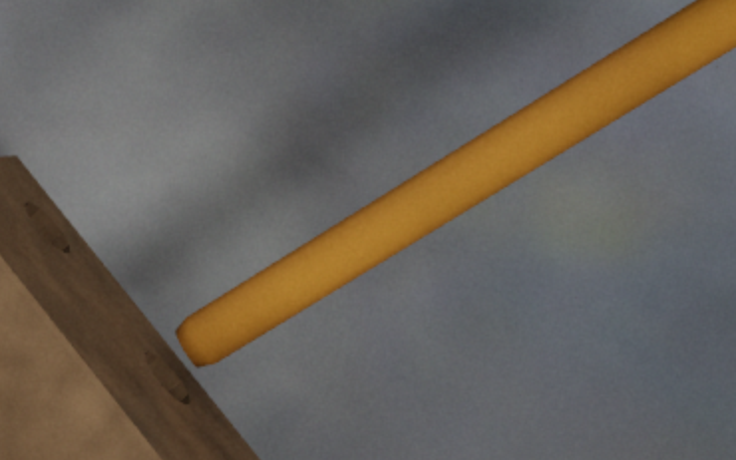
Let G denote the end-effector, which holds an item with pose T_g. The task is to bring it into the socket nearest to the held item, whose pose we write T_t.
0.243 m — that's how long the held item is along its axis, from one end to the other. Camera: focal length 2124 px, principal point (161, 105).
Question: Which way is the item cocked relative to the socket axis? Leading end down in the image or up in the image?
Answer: up
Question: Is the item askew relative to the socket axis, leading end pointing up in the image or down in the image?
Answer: up
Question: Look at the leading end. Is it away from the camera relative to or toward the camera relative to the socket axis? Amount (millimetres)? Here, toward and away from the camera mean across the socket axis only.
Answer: 3.4 mm away
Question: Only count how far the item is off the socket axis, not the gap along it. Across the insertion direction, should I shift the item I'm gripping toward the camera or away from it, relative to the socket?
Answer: I should shift it toward the camera.
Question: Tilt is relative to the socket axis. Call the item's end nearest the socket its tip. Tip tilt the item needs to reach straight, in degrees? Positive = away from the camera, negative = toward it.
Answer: +5°
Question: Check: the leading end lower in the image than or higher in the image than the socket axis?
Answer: higher
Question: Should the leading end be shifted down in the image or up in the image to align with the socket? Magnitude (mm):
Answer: 1.1 mm down
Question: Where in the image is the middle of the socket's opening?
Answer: (167, 377)
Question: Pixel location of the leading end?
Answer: (187, 348)
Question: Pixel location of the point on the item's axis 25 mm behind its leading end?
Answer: (366, 238)
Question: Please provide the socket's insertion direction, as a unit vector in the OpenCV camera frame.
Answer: [-0.74, 0.65, 0.19]
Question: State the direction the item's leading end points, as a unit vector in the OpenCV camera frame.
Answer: [-0.84, 0.53, 0.12]
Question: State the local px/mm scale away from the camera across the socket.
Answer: 2.3
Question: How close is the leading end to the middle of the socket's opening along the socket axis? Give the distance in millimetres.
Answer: 3.2 mm
